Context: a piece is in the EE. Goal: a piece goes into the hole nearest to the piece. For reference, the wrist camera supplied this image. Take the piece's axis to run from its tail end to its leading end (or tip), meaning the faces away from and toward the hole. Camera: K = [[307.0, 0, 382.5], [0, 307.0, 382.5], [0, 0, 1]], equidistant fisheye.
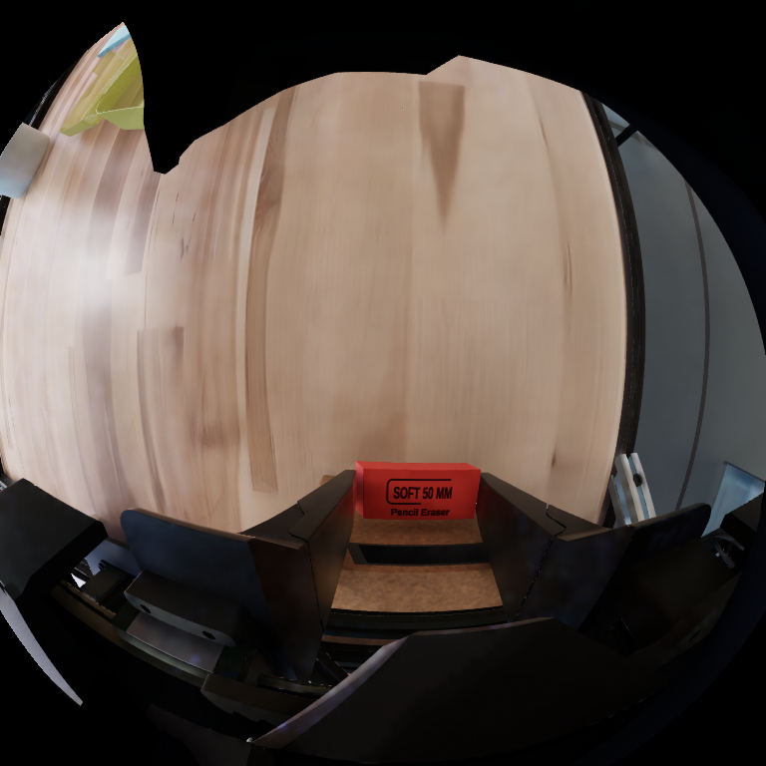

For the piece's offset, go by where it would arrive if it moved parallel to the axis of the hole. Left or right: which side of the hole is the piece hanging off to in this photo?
left
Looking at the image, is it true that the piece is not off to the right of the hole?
Yes
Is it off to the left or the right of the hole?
left
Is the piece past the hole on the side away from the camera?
Yes
